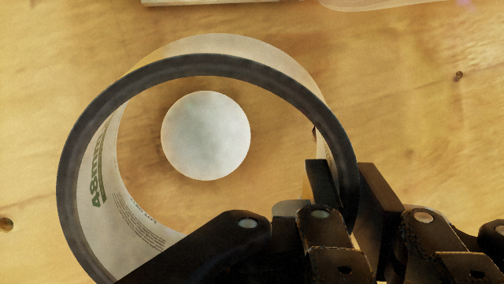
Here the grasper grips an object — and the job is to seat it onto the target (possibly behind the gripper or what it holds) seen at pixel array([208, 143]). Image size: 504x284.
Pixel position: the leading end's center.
(215,148)

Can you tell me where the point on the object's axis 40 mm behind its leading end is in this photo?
(206,189)

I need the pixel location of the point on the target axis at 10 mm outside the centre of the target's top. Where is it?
(210,147)

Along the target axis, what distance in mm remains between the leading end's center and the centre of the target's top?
Can't tell exactly from nearly end-on: about 0 to 21 mm. A look from the side would help.

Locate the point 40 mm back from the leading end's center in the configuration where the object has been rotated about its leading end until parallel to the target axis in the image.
(224,171)

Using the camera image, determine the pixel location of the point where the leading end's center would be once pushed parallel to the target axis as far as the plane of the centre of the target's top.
(213,144)

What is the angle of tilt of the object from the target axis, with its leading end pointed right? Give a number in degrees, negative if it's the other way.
8

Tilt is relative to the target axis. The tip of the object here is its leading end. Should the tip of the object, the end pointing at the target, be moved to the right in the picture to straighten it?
No

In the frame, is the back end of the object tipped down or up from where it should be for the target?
down

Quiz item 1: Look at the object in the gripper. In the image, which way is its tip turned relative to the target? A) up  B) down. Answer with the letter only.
A

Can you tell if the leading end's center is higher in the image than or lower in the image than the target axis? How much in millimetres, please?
Lower, 0.4 mm

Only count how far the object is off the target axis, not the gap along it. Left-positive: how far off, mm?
-2.0 mm

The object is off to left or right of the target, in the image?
Right
